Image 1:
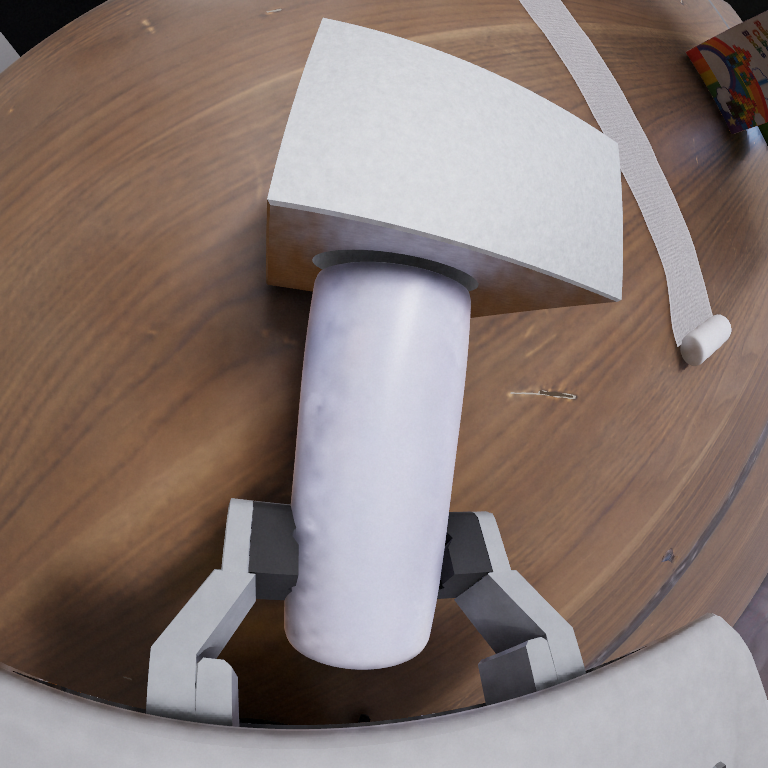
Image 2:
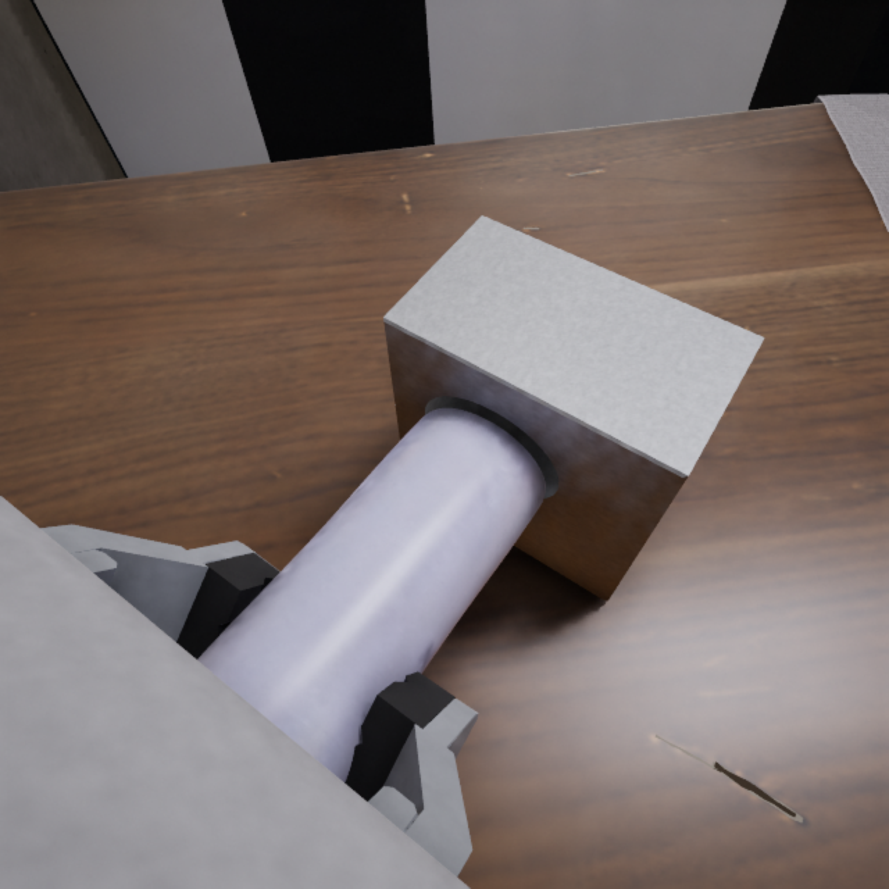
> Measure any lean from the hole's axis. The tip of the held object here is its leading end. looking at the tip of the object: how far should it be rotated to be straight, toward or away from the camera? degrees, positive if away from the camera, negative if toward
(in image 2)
-6°

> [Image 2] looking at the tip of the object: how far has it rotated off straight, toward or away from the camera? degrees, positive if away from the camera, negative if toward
+6°

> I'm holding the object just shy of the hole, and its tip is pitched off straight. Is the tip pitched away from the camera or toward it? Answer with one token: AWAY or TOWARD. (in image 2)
AWAY
